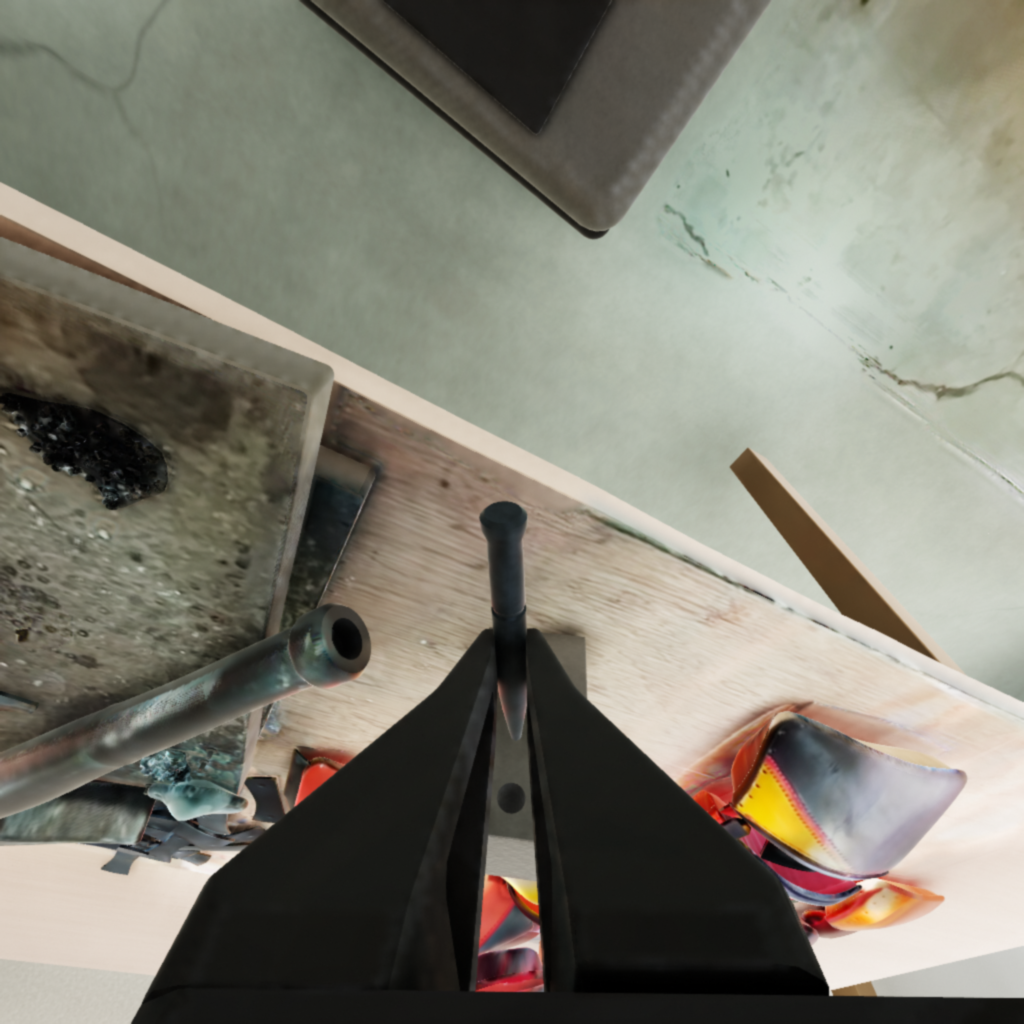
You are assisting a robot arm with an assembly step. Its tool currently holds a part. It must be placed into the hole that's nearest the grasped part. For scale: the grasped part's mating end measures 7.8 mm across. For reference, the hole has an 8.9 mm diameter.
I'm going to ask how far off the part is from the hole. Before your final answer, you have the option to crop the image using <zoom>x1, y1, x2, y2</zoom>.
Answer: <zoom>420, 690, 600, 870</zoom>
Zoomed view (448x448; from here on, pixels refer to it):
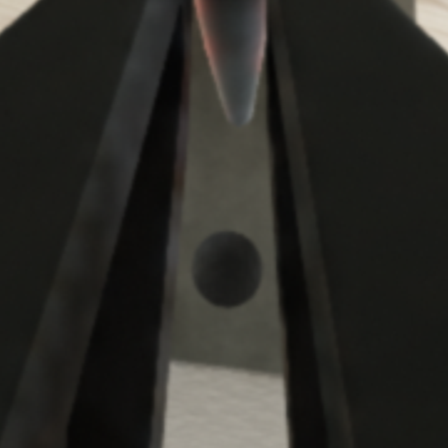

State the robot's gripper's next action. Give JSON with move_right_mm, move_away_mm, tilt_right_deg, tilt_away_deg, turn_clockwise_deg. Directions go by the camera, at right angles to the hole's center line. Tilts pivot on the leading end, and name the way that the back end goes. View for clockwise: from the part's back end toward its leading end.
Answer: {"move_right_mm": -0.1, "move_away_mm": -4.0, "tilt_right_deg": 4, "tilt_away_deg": 0, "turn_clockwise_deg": 0}

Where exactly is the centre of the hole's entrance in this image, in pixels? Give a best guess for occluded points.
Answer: (227, 268)

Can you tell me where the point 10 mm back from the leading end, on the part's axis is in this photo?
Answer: (236, 63)

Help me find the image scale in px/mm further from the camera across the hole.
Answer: 8.5

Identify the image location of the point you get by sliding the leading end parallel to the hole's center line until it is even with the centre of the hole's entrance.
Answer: (230, 235)

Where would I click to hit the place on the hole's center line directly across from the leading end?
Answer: (236, 147)

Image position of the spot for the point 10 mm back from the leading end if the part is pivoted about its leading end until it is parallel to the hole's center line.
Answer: (242, 64)
